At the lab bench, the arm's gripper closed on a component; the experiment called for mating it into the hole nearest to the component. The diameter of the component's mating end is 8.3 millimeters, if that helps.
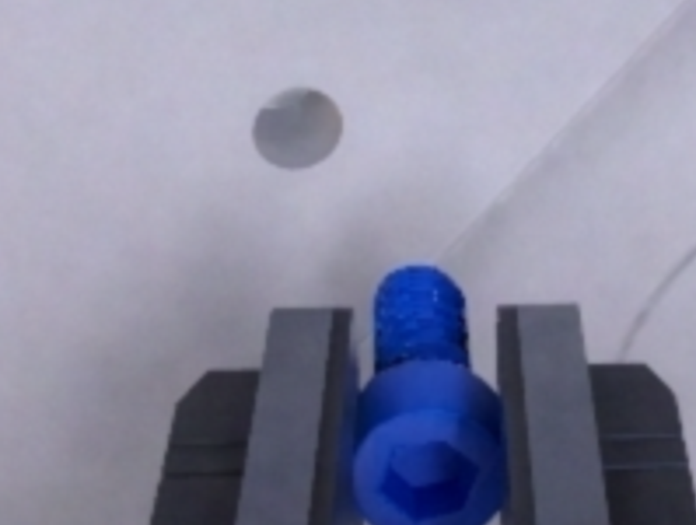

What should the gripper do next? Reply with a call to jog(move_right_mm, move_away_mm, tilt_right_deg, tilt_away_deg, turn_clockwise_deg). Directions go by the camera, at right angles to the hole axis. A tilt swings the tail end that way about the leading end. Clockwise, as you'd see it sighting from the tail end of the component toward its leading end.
jog(-4.5, -3.8, 9, 6, 0)
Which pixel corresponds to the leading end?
(419, 304)
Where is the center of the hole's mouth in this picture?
(298, 129)
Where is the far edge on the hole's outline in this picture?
(313, 166)
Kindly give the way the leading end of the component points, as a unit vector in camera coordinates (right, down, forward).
[-0.04, -0.35, 0.94]
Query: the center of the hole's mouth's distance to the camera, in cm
25.0 cm
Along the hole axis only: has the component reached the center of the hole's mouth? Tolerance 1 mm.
no
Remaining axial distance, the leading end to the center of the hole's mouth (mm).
31.9 mm
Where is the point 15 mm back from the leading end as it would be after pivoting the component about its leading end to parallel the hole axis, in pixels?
(457, 395)
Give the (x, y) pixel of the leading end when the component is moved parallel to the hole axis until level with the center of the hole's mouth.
(352, 143)
